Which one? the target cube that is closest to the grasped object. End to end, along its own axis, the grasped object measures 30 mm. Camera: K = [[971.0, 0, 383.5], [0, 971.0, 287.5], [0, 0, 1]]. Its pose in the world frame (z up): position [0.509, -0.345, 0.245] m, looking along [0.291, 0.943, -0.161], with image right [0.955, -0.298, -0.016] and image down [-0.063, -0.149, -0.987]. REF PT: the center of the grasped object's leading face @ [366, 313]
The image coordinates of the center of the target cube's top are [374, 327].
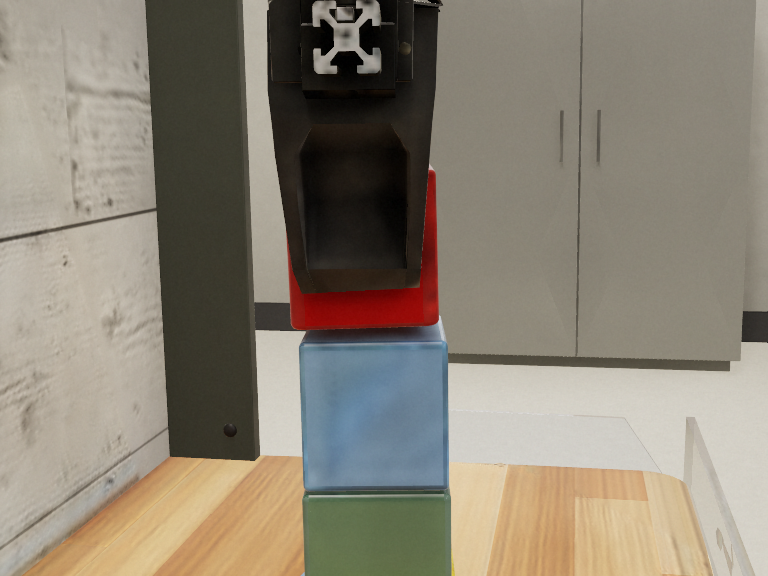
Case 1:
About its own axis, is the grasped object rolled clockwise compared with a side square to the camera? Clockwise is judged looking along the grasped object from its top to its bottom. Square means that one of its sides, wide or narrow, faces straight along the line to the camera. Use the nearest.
yes
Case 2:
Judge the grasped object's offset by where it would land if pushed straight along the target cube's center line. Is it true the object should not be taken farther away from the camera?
Yes
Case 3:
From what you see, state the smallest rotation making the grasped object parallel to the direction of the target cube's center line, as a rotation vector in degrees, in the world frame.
[-1, 1, 0]
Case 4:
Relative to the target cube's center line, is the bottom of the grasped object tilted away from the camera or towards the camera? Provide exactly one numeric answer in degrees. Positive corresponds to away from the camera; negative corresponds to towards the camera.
1
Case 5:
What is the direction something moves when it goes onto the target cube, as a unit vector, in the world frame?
[0.00, 0.00, -1.00]
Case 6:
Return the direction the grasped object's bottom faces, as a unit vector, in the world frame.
[0.02, 0.02, -1.00]
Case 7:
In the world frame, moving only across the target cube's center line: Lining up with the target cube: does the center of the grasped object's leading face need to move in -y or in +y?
-y
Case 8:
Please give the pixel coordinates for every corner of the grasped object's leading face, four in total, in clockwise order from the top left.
[303, 300], [433, 296], [440, 326], [289, 331]
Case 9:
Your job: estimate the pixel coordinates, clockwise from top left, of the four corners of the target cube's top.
[311, 314], [442, 313], [448, 341], [297, 343]
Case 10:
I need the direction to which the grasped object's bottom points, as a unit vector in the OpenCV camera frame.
[0.03, 0.98, 0.19]
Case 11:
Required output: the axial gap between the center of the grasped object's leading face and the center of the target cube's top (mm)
3 mm
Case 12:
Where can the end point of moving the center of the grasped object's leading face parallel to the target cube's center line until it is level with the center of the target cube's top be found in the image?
[366, 325]
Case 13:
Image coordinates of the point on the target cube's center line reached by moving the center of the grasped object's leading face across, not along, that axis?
[374, 314]
